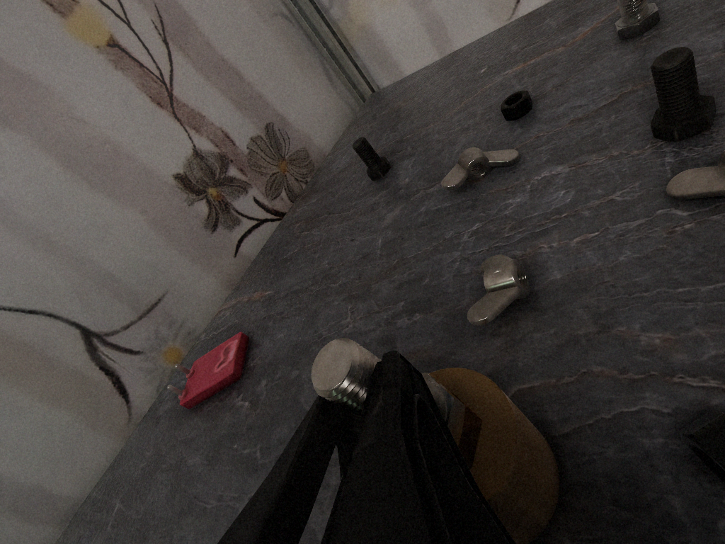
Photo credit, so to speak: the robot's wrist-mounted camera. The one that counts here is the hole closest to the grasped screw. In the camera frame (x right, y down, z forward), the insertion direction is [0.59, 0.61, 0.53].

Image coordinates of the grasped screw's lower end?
[429, 423]
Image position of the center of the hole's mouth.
[441, 435]
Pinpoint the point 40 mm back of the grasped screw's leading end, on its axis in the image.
[353, 377]
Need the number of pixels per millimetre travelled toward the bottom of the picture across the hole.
3.0
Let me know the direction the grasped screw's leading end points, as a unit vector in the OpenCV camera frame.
[0.60, 0.53, 0.60]
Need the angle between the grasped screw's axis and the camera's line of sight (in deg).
33 degrees
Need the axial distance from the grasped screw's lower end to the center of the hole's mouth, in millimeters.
12.3 mm
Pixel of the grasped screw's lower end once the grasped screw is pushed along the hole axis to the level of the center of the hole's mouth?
[447, 437]
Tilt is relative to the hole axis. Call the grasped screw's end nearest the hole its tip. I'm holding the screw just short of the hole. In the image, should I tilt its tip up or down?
Down
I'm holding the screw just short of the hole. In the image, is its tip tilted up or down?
Up
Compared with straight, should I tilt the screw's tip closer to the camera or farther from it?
Closer to the camera.
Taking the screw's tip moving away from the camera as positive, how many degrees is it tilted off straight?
4°
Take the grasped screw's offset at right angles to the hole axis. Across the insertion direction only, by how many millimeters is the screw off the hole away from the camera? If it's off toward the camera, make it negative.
-2.5 mm
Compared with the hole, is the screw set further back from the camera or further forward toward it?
Further forward
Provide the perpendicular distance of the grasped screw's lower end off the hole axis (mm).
2.6 mm
